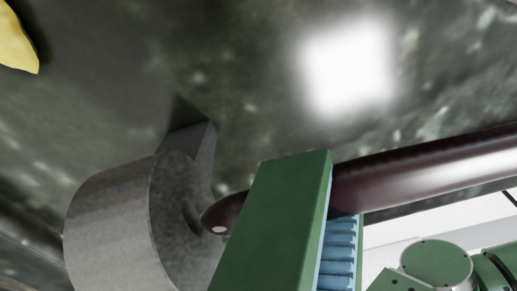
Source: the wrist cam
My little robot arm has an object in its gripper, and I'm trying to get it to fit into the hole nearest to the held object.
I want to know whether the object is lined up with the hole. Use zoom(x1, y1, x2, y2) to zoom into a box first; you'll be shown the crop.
zoom(160, 170, 270, 280)
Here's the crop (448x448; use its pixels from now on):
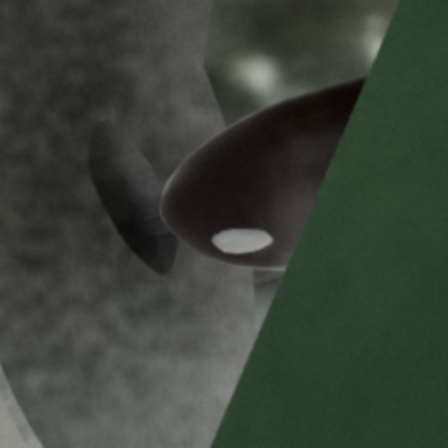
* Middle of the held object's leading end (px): (181, 221)
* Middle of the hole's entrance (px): (135, 197)
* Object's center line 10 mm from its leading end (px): (257, 202)
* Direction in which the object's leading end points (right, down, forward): [-0.82, 0.32, 0.48]
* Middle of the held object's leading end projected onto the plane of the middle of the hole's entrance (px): (140, 232)
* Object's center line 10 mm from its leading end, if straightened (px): (274, 196)
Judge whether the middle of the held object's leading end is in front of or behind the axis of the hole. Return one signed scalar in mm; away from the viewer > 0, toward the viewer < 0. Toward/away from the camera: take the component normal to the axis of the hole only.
-0.4
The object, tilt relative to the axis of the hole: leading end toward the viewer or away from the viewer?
Away
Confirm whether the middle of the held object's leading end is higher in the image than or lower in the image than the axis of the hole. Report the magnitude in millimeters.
Lower, 3.4 mm
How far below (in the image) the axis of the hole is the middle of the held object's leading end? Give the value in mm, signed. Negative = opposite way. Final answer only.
3.4
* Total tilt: 20°
